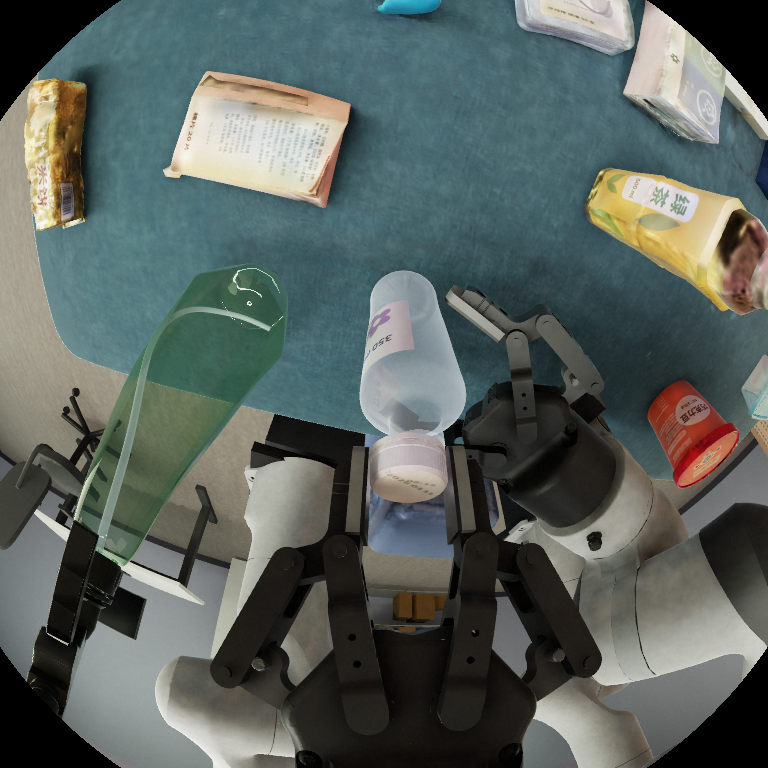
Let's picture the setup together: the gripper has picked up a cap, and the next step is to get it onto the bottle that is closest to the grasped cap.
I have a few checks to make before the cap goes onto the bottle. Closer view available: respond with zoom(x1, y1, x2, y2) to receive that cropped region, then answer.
zoom(320, 390, 460, 530)
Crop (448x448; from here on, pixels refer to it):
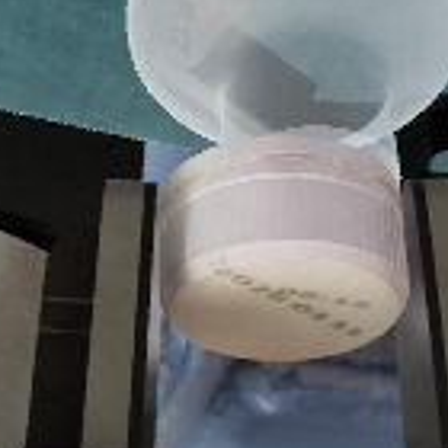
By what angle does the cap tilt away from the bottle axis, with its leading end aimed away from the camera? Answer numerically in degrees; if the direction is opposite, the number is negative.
-5
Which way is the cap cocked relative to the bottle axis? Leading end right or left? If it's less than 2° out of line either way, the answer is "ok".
ok
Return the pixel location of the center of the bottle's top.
[311, 185]
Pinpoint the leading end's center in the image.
[280, 204]
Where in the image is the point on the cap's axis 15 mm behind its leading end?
[282, 301]
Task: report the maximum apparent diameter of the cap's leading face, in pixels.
240 px
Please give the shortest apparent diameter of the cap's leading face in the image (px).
129 px
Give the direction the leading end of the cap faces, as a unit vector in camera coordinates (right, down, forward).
[0.02, -0.71, 0.71]
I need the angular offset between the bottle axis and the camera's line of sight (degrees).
52°
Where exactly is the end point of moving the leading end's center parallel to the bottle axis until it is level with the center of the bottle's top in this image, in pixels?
[279, 186]
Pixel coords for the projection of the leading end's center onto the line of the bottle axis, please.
[312, 204]
